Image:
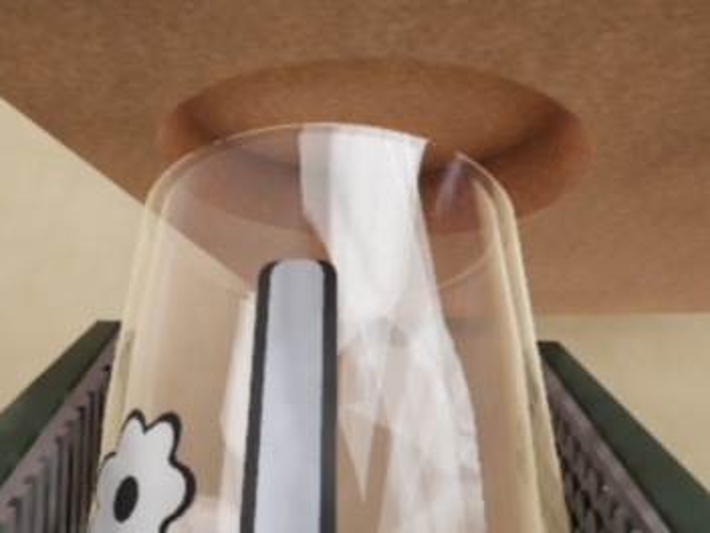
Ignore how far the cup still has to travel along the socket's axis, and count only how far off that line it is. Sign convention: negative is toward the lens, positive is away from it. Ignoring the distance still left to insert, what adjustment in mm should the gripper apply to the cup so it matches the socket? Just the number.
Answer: -14.9
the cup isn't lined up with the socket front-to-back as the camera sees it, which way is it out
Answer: back, away from the camera
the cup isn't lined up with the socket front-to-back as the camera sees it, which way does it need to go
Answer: forward, toward the camera
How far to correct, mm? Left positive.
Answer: -7.2 mm
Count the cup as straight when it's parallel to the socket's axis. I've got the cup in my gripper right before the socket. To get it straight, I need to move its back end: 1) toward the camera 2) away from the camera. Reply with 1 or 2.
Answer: 2
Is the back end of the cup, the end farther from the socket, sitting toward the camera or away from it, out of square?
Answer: Toward the camera
